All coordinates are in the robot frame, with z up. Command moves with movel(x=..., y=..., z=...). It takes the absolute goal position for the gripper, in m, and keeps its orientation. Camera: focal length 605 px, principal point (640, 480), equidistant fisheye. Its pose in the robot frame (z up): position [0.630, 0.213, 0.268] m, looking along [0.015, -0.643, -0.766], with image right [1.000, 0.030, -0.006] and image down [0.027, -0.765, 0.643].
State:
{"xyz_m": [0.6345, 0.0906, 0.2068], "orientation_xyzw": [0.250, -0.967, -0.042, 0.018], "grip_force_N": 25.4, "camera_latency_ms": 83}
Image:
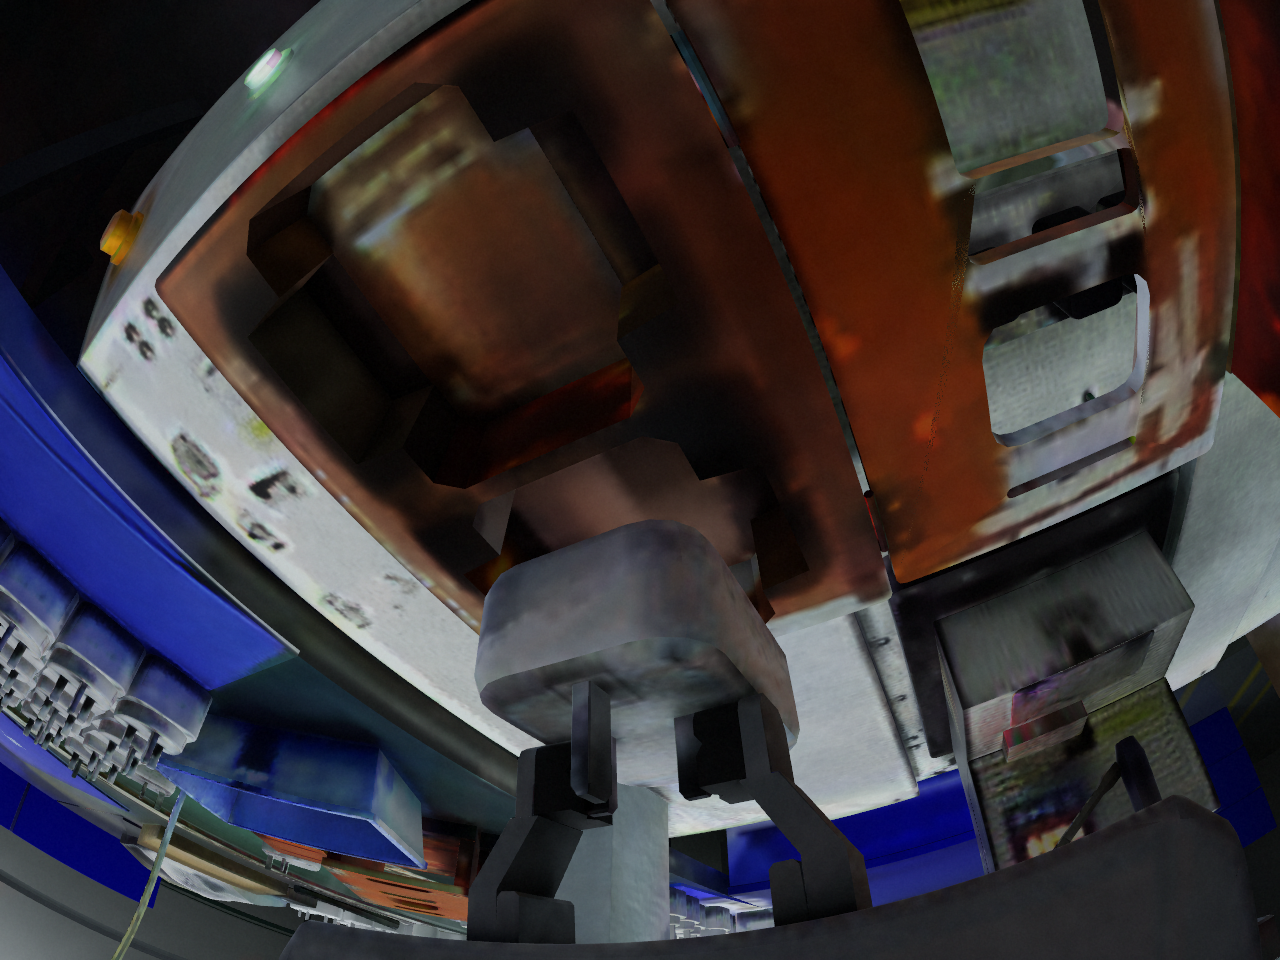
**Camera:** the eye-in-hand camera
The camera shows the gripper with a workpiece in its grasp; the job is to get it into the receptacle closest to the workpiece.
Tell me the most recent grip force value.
25.4 N
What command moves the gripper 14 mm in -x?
movel(x=0.6205, y=0.0906, z=0.2068)
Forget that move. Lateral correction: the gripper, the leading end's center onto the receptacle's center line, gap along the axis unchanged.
movel(x=0.6309, y=0.0844, z=0.2068)
